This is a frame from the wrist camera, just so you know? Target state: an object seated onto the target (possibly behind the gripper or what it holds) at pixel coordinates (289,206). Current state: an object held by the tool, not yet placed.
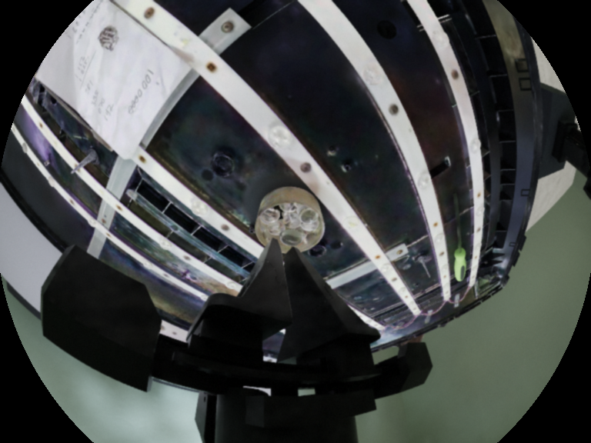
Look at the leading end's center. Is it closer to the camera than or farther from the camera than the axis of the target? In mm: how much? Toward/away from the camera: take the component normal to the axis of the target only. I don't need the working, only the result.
0.0 mm

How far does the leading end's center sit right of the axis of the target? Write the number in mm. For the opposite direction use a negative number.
0.9

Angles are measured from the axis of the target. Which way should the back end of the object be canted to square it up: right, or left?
It should be canted right.

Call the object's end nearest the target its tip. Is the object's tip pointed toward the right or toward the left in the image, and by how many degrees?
Toward the right, 8°

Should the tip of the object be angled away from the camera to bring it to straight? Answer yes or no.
yes

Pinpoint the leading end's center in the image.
[291, 236]

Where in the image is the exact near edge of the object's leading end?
[290, 229]

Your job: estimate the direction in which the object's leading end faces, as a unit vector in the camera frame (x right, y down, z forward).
[0.10, -0.79, 0.60]

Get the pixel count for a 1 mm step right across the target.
1.3

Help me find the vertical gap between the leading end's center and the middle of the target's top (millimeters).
32.0

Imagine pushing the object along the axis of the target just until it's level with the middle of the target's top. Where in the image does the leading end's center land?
[290, 206]
